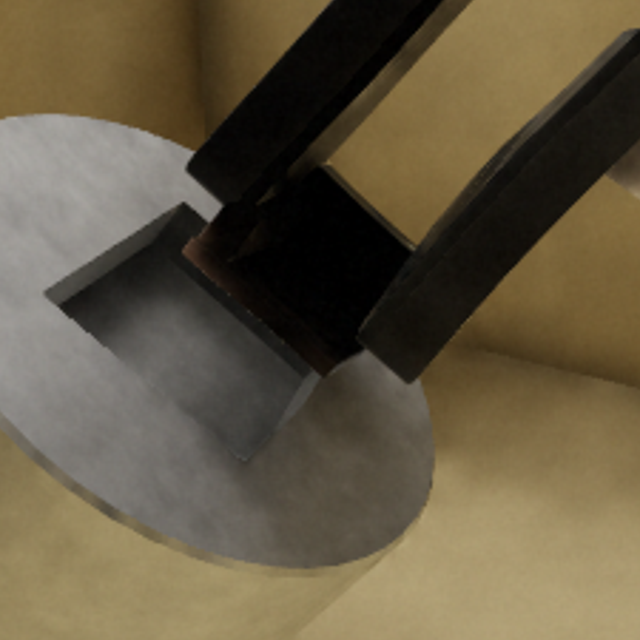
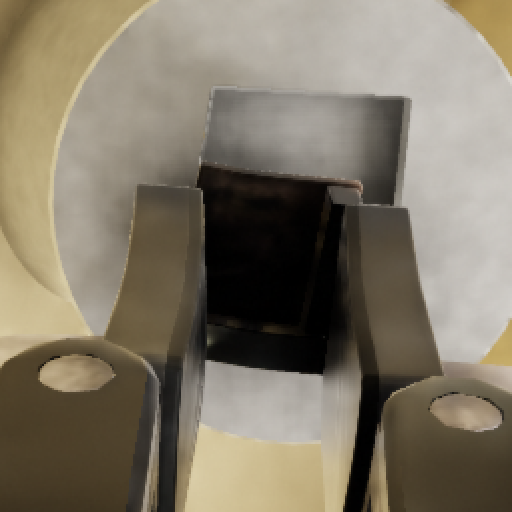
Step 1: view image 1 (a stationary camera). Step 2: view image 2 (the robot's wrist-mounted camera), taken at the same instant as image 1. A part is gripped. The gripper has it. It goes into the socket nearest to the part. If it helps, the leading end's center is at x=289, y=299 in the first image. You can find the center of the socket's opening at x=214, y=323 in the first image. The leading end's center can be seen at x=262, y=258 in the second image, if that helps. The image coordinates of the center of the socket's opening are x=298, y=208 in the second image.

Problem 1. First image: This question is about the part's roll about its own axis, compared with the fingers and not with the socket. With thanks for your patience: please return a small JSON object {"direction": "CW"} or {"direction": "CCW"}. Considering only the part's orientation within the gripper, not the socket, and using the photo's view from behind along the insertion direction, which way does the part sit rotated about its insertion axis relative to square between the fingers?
{"direction": "CW"}
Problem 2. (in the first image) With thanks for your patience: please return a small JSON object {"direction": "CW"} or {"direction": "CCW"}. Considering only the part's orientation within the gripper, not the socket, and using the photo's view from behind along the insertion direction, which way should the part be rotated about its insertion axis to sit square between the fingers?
{"direction": "CCW"}
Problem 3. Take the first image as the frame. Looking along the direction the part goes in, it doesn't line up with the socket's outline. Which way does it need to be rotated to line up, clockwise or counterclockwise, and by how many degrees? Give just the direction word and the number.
counterclockwise 4.7
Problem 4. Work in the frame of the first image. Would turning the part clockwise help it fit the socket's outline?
No.
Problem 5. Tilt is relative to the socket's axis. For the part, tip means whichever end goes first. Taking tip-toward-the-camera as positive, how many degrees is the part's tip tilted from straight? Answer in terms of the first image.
12.4 degrees
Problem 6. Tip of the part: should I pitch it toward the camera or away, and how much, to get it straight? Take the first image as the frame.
Away, 12.4°
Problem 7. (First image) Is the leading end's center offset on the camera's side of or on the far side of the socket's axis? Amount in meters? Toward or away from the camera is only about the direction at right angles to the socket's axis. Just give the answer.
0.0049 m to the far side
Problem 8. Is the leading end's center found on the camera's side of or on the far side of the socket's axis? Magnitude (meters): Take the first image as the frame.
0.0049 m to the far side
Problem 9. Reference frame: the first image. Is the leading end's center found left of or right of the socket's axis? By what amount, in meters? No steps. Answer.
0.0038 m right
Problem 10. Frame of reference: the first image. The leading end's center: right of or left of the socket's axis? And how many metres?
0.0038 m right
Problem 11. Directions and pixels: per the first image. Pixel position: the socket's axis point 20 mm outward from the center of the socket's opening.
x=338, y=180
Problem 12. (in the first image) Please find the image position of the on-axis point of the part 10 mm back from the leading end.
x=354, y=224
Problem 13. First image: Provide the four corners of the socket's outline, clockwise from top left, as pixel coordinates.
x=41, y=292, x=184, y=200, x=348, y=347, x=249, y=471
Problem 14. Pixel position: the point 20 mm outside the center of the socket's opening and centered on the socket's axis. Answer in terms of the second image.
x=306, y=240
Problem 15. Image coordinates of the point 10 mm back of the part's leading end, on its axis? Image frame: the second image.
x=264, y=298
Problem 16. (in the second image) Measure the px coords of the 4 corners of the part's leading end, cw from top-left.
x=196, y=154, x=361, y=180, x=324, y=356, x=168, y=334
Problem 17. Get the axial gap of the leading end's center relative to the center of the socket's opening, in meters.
0.0045
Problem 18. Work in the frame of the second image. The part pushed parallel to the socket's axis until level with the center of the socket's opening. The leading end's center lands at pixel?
x=261, y=251
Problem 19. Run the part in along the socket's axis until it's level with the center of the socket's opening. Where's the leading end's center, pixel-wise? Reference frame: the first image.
x=263, y=328
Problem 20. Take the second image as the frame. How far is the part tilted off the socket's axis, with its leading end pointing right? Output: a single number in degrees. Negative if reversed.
-0.4
